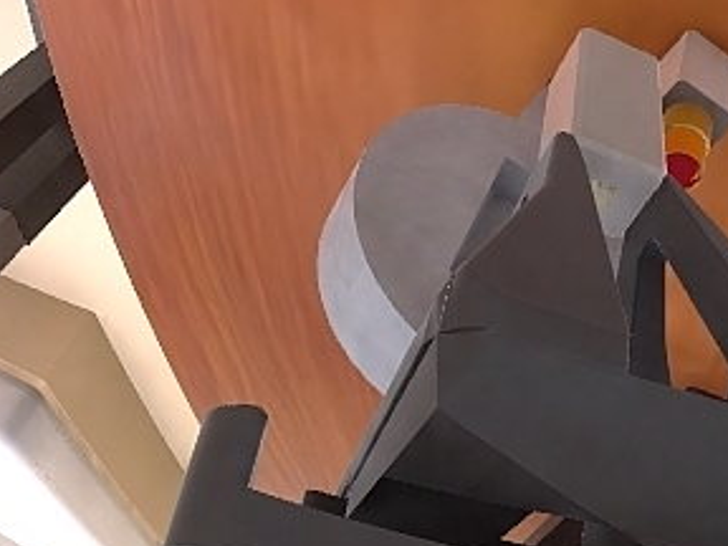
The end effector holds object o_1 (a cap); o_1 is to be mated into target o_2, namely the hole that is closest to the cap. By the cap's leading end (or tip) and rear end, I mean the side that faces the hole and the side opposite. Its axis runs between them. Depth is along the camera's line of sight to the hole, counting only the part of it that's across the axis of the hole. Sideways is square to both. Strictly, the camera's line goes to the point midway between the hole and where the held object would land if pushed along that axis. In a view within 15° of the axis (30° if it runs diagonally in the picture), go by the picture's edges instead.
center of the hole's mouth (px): [518, 235]
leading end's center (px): [580, 161]
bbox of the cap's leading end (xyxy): [529, 91, 620, 244]
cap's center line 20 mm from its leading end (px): [620, 98]
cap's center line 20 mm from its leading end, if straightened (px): [630, 105]
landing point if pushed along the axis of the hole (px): [526, 221]
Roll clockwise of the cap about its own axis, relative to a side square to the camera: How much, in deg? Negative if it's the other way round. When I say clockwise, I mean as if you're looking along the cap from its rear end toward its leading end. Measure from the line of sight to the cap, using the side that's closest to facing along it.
-17.6
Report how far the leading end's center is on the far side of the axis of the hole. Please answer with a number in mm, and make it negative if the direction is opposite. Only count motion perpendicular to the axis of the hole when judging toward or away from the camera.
5.8
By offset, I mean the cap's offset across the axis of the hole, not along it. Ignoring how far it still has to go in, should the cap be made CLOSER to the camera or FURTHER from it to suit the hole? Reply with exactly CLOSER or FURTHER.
CLOSER
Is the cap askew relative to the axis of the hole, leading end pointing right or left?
right
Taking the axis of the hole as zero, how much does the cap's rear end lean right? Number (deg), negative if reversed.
-7.6
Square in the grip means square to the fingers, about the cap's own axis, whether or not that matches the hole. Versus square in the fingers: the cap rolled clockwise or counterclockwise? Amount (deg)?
clockwise, 0.3°
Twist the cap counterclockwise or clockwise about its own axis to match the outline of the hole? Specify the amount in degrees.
clockwise, 10.4°
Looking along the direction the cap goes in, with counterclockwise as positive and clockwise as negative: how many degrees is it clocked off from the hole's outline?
10.4°
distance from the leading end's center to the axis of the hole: 5.8 mm
